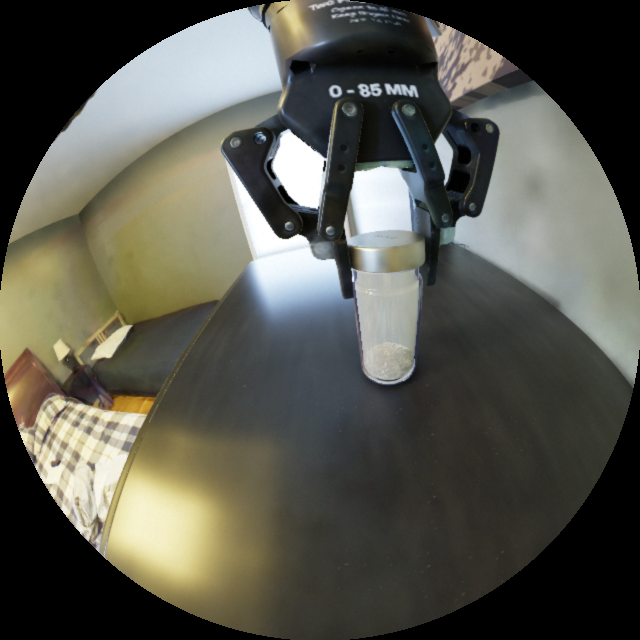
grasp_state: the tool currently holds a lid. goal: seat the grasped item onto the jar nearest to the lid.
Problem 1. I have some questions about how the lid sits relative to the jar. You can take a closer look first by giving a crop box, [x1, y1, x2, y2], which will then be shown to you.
[340, 210, 470, 340]
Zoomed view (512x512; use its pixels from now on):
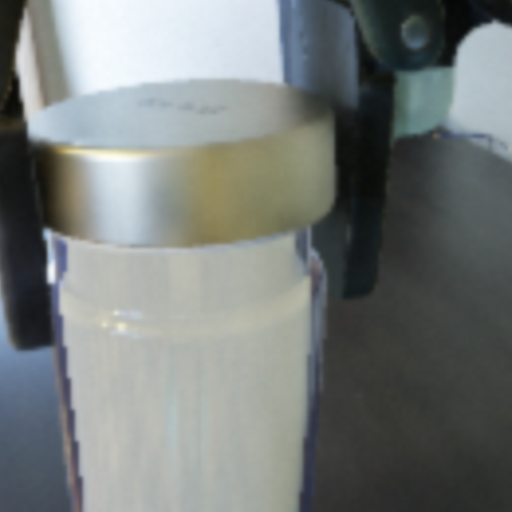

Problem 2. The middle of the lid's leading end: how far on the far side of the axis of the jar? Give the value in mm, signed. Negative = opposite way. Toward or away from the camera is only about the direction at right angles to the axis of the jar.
-0.6

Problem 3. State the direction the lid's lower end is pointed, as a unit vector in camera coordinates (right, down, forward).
[0.20, 0.83, 0.52]

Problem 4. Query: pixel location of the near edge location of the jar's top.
[185, 322]

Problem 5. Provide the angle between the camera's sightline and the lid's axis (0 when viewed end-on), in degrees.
71.7°

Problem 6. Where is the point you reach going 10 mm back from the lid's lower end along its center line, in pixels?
[178, 132]

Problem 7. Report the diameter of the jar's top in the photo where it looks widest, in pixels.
272 px

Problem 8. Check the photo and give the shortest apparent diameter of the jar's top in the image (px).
109 px

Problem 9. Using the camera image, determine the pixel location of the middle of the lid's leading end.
[184, 197]

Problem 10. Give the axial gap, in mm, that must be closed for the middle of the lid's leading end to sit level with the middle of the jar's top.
10.1 mm

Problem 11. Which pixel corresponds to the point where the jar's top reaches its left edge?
[46, 266]

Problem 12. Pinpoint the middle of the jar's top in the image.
[182, 259]

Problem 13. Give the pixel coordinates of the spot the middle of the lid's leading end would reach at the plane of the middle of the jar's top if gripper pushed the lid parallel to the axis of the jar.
[189, 260]

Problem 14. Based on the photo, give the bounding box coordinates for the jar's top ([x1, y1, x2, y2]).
[48, 211, 320, 322]

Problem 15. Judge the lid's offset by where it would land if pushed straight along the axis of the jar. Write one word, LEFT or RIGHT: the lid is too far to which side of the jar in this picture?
RIGHT

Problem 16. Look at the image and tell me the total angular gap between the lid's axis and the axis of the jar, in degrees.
1.1°
